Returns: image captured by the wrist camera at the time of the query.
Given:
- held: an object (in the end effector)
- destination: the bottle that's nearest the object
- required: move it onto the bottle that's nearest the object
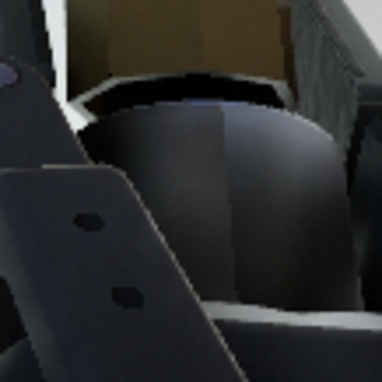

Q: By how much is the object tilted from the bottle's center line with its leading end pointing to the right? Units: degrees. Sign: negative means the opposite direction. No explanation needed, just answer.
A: 0
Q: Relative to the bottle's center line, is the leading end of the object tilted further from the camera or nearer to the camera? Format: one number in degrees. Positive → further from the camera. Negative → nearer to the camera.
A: 9
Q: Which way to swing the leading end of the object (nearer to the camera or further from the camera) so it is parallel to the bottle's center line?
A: Nearer
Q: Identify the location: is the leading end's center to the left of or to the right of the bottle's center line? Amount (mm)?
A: 0.9 mm right
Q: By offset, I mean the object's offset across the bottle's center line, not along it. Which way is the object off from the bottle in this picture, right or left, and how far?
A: Right, 0.9 mm
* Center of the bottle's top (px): [182, 106]
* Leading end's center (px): [194, 155]
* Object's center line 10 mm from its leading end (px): [200, 242]
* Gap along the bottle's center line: 5.5 mm
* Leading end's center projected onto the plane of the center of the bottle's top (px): [191, 106]
